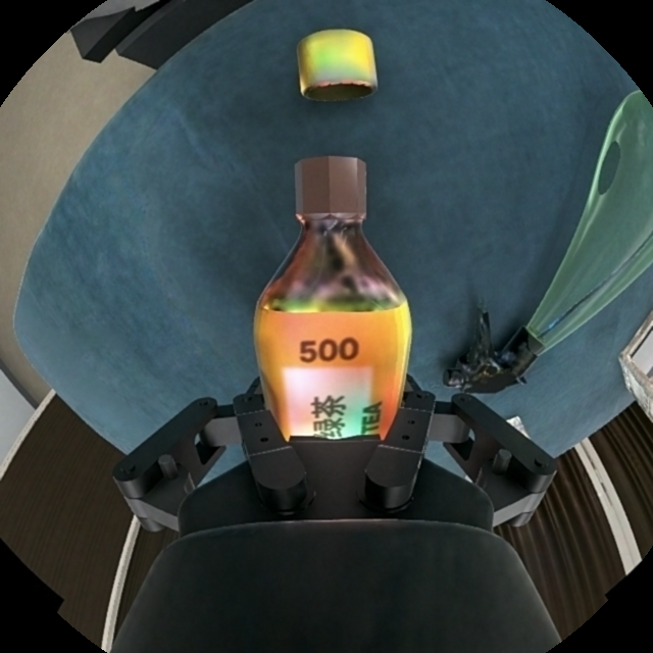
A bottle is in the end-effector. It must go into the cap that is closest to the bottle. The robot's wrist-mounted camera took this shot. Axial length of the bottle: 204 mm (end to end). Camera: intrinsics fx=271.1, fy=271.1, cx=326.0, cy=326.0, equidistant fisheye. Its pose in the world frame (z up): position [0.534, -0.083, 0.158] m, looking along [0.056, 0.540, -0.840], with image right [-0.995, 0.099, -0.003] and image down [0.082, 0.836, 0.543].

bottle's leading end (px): (330, 162)
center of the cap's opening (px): (339, 92)
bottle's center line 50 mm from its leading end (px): (332, 283)
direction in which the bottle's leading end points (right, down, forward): [-0.02, -0.91, -0.41]
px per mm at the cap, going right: 2.3
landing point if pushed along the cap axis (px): (322, 83)
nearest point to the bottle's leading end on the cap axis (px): (346, 162)
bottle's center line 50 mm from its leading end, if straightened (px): (339, 277)
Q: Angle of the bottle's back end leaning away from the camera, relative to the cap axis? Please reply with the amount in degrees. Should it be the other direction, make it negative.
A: -9
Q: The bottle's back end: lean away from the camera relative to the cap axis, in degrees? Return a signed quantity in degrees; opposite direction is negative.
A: -9
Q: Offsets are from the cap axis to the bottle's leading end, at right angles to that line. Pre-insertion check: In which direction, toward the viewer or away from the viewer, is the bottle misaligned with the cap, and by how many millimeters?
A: Toward the viewer, 15.9 mm
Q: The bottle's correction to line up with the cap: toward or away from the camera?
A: Away
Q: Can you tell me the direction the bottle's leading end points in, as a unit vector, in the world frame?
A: [-0.08, -0.99, -0.15]
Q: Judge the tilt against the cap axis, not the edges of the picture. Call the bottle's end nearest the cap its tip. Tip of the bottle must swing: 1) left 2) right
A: 1
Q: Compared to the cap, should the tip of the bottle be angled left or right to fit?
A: Left.
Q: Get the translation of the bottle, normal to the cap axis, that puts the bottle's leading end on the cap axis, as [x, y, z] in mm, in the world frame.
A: [-7.4, 0.1, -15.6]
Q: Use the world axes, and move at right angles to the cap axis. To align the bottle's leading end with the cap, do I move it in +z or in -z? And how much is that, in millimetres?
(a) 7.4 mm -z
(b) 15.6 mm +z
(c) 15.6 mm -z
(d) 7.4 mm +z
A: c
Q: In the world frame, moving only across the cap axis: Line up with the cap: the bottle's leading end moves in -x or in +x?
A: -x
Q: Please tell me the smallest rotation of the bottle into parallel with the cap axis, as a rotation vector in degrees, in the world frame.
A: [-9, 0, 4]
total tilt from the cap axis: 10 deg
